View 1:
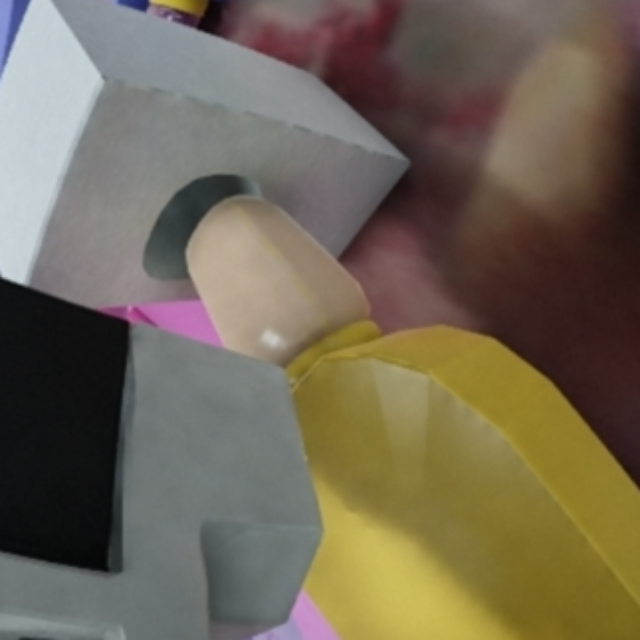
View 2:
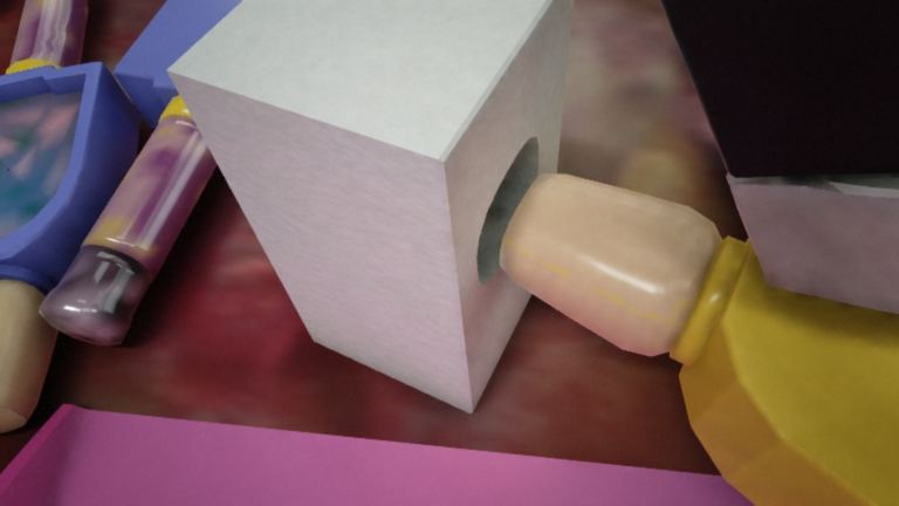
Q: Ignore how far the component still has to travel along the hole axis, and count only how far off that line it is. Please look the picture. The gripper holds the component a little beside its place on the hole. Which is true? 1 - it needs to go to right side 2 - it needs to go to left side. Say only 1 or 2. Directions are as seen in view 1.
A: 2
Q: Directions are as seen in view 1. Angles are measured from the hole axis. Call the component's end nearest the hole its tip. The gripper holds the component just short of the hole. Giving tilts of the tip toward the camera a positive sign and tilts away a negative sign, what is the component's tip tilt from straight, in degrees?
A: +4°
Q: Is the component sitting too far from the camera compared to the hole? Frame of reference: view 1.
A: Yes
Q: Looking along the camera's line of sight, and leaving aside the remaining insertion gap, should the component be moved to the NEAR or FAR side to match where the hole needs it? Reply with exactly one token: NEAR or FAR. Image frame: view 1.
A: NEAR
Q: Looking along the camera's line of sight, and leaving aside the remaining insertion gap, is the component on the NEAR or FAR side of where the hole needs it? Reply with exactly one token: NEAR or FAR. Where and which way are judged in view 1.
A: FAR
